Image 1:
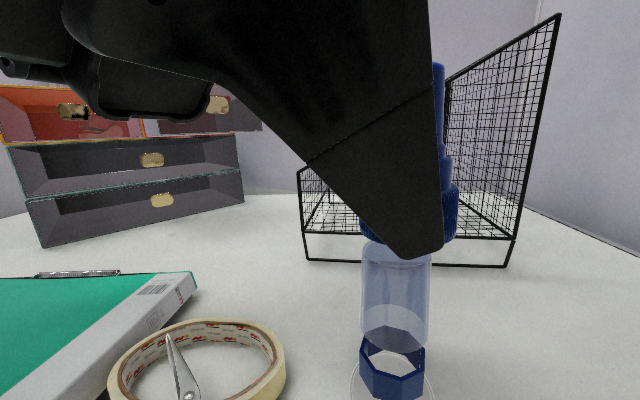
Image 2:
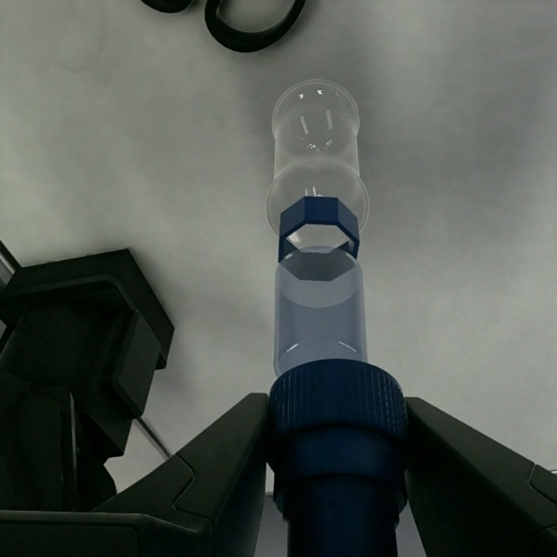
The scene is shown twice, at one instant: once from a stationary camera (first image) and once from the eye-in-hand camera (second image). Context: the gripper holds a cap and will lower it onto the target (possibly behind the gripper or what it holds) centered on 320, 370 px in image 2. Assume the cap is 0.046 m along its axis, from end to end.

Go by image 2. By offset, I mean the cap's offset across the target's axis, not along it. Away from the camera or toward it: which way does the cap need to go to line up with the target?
toward
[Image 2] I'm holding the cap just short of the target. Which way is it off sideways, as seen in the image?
Right.
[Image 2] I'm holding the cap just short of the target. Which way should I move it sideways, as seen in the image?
Left.
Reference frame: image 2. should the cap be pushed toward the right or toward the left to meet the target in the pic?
toward the left
